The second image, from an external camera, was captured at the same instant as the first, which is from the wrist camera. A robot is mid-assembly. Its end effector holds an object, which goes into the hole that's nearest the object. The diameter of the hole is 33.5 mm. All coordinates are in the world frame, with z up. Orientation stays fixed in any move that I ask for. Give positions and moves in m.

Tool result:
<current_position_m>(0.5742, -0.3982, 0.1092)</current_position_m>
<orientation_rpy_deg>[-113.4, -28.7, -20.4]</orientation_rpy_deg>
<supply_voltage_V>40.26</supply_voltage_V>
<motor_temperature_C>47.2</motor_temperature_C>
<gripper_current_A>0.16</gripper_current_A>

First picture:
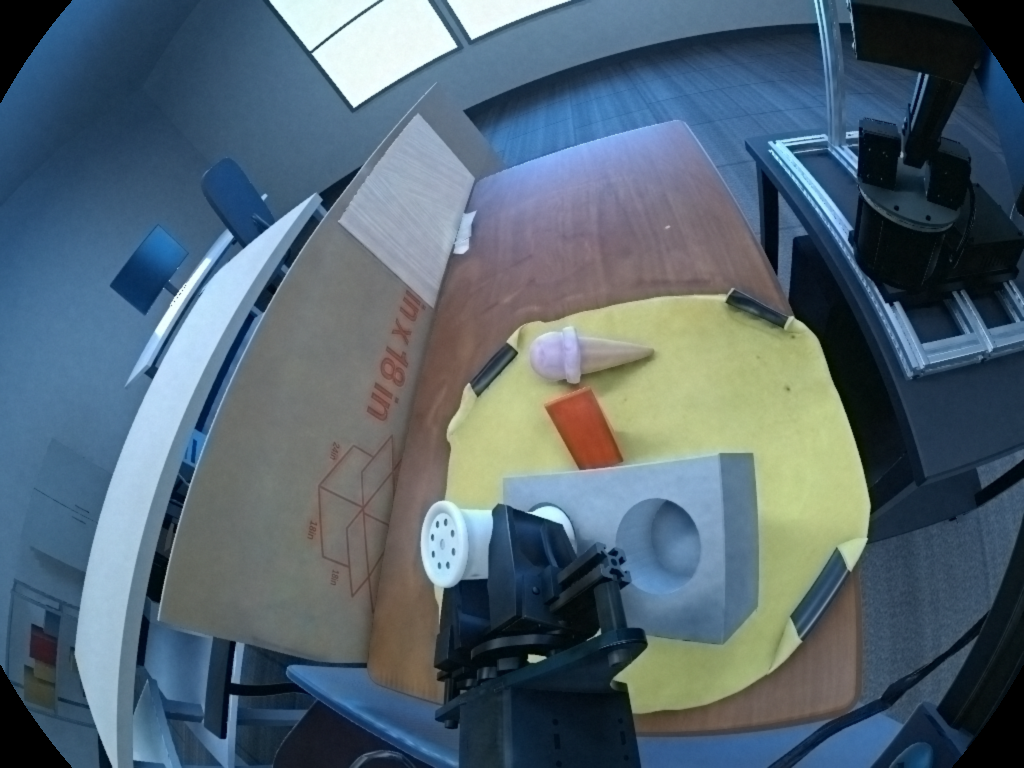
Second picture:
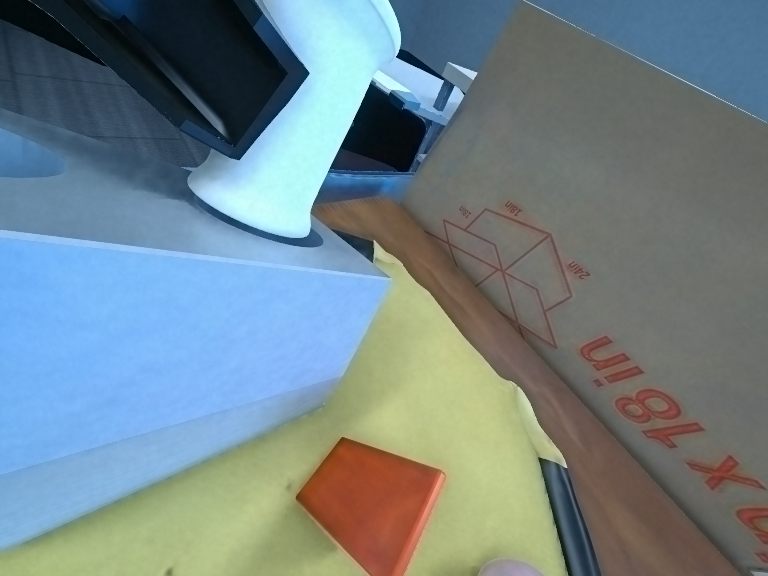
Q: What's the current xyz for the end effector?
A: (0.5742, -0.3982, 0.1092)
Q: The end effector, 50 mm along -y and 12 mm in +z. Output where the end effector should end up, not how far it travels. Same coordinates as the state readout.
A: (0.5742, -0.4482, 0.1212)
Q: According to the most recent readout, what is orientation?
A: [-113.4, -28.7, -20.4]
